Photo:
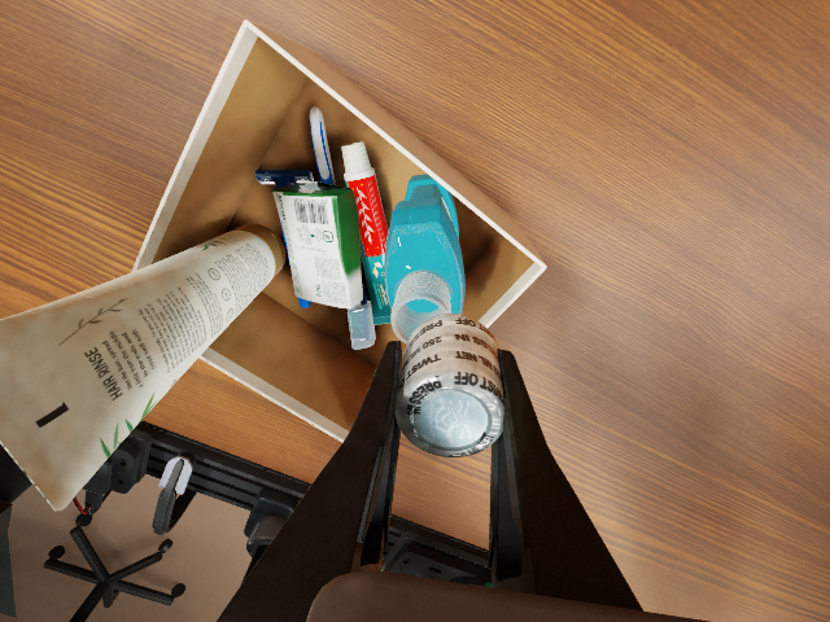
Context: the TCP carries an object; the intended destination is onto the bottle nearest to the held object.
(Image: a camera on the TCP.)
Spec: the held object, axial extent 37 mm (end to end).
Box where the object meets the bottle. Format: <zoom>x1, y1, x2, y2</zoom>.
<zoom>340, 250, 540, 450</zoom>
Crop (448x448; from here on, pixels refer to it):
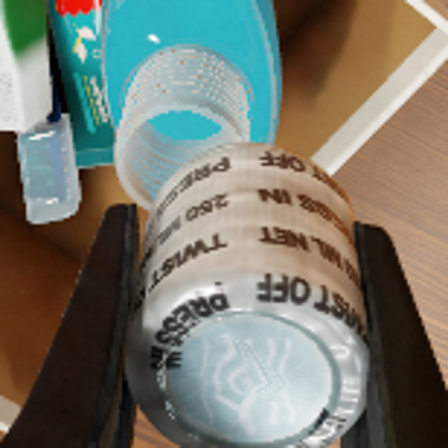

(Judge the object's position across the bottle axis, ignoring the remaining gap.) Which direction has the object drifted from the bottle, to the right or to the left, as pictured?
It has drifted to the right.

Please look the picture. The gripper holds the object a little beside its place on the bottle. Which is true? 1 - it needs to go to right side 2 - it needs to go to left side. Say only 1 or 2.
2
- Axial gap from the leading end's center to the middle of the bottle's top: 16.9 mm
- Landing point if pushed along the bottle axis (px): [249, 172]
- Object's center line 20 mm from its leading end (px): [248, 300]
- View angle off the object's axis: 32.7 deg
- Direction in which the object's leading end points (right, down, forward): [0.10, -0.45, 0.89]

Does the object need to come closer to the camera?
Yes.

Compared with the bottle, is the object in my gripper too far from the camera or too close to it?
It's too far from the camera.
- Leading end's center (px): [250, 223]
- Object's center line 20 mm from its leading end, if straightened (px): [252, 299]
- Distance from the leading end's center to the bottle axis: 12.4 mm
